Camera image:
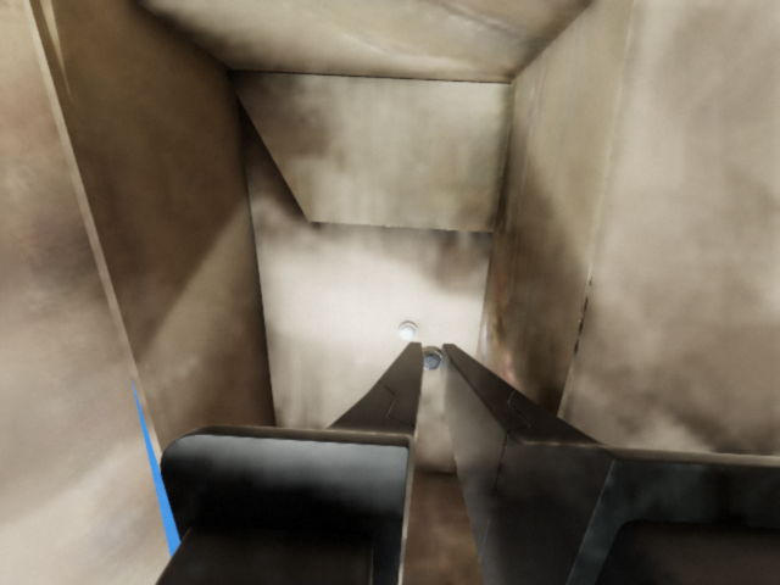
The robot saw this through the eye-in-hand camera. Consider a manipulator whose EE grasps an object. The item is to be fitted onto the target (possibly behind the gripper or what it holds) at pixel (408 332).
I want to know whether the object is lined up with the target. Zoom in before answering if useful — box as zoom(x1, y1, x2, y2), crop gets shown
zoom(360, 260, 490, 390)
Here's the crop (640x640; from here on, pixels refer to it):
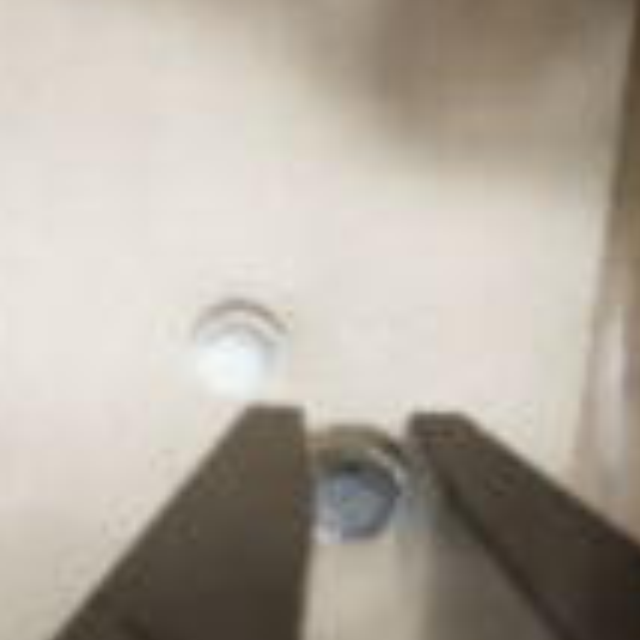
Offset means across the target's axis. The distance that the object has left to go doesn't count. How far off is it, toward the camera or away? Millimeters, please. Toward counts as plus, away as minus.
+4 mm
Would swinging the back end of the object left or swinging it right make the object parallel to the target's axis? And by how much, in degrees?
Hard to tell from this view: probably between 7° left and 26° right. A closer look or another angle would help.
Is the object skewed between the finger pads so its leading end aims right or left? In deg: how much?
Can't tell exactly from this view: probably between 14° left and 14° right. I'd look again from closer, or from another side.
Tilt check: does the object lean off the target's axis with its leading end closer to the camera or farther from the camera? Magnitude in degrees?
Can't tell exactly from this view: somewhere between 15° closer and 17° farther. A closer look or another angle would help.
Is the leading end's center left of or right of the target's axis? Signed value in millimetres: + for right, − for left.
7
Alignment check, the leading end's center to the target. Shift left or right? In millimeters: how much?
left, 7 mm
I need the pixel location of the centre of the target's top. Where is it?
(238, 358)
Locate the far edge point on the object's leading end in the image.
(354, 518)
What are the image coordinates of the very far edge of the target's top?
(244, 399)
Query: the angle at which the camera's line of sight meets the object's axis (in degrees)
36°
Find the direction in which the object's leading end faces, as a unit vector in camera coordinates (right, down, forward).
[0.04, -0.42, 0.91]
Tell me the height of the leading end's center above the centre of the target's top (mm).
28 mm
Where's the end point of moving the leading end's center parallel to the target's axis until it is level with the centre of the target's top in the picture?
(312, 305)
